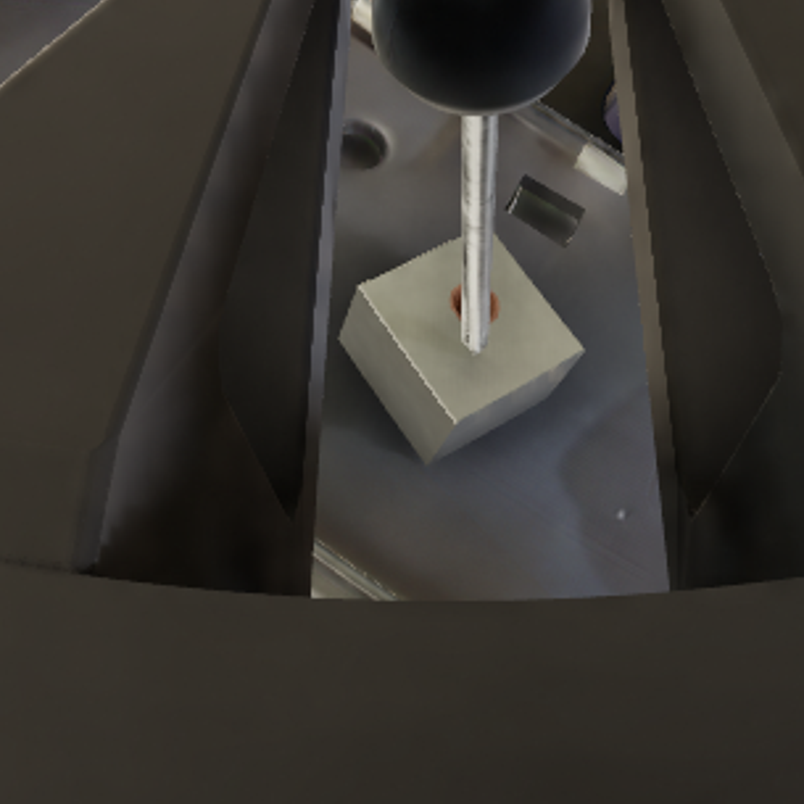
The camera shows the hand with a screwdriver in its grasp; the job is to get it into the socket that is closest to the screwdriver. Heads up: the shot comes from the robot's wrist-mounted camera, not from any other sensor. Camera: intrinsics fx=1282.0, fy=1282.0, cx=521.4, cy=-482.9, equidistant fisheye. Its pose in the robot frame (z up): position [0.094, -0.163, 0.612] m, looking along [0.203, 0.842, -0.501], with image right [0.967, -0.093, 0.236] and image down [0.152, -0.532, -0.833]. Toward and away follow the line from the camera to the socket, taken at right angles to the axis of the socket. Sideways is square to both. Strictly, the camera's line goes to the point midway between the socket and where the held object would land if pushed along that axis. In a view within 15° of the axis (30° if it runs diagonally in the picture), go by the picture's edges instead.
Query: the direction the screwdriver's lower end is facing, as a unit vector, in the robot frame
[0.21, -0.03, -0.98]
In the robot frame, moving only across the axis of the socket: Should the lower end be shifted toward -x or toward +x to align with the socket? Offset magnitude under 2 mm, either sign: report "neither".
neither
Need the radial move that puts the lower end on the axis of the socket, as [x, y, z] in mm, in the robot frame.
[0.8, 9.1, 0.0]
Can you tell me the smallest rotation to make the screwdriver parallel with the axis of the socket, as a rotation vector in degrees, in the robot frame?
[2, 12, 0]
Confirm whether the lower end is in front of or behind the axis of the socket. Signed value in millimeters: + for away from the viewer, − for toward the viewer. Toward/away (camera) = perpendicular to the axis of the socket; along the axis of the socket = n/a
-8
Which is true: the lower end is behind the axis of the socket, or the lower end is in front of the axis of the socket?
in front
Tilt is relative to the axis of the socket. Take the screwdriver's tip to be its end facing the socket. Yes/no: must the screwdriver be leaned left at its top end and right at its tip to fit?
no
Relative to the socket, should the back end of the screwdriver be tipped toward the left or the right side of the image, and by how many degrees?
Toward the right side, 11.5 degrees
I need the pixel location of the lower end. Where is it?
(475, 352)
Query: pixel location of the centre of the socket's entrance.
(474, 303)
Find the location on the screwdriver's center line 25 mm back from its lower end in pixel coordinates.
(473, 288)
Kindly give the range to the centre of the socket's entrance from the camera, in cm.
21.8 cm
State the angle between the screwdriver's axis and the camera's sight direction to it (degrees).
22.4
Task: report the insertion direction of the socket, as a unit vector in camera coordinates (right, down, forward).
[-0.24, 0.83, 0.50]
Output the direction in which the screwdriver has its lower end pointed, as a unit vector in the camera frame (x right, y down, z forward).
[-0.02, 0.86, 0.50]
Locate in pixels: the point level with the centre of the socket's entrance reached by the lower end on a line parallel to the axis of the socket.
(474, 353)
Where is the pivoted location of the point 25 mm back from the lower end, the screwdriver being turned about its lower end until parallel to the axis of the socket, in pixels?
(512, 292)
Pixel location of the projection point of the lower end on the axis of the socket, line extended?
(475, 302)
